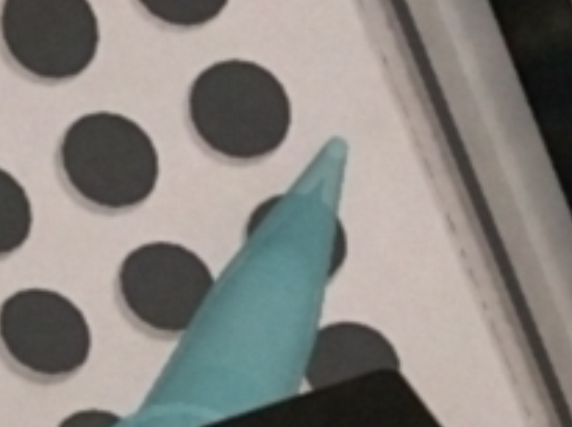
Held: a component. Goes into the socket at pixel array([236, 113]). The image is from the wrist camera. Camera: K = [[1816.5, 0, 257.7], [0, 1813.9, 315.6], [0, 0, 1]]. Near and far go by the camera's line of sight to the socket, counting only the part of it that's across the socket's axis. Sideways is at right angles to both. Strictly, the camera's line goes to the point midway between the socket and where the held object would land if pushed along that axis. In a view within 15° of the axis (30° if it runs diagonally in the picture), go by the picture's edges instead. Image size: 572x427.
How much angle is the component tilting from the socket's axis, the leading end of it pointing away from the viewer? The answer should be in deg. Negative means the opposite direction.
-1
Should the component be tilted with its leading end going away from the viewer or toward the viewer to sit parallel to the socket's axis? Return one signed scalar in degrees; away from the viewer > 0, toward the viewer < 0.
1
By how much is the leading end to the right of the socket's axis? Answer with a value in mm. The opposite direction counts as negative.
7.3
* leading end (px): [337, 147]
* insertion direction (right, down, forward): [0.16, -0.34, 0.93]
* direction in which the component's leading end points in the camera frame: [0.17, -0.36, 0.92]
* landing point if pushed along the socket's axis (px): [341, 139]
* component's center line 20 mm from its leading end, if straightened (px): [296, 232]
